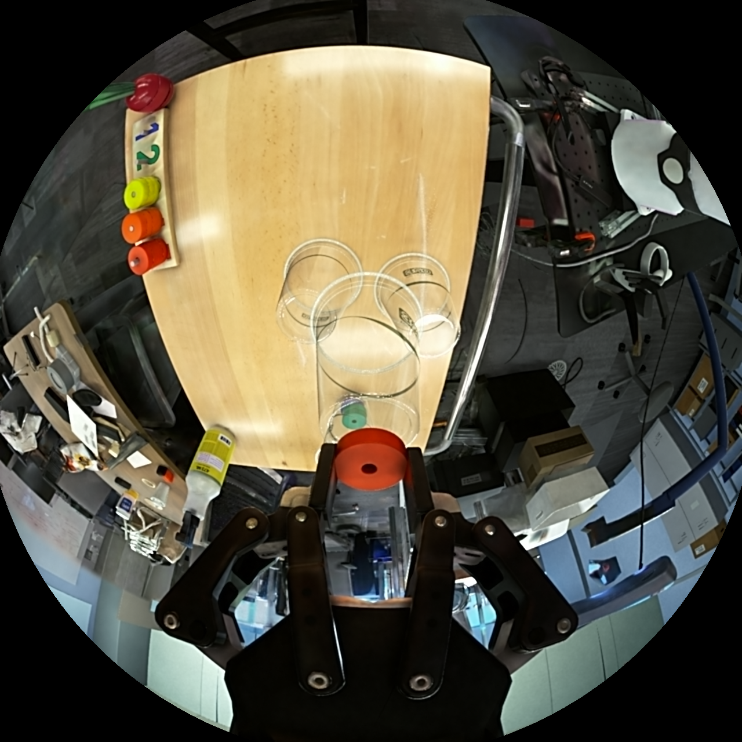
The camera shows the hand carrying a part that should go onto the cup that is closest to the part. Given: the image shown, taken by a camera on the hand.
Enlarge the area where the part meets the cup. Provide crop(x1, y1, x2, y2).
crop(290, 350, 450, 510)
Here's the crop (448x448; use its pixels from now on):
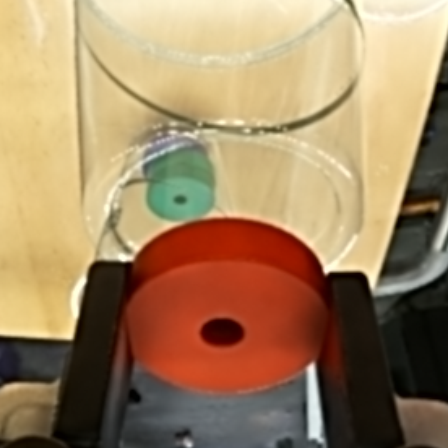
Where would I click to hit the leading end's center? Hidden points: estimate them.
(226, 291)
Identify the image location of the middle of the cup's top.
(224, 215)
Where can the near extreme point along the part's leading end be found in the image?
(223, 215)
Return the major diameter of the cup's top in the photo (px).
225
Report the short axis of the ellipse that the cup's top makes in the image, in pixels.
145
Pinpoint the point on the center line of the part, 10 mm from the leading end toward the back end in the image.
(225, 332)
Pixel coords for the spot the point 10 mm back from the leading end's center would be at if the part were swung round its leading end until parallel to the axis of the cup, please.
(227, 337)
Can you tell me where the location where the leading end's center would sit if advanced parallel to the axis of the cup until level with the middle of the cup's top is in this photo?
(224, 249)
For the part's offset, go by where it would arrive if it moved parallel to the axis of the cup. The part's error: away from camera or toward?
Away from the camera.
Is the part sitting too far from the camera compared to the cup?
Yes
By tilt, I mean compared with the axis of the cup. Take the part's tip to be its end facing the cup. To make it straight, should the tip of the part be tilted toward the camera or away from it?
The tip should be tilted 9° toward the camera.
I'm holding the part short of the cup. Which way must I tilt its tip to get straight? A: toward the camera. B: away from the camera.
A
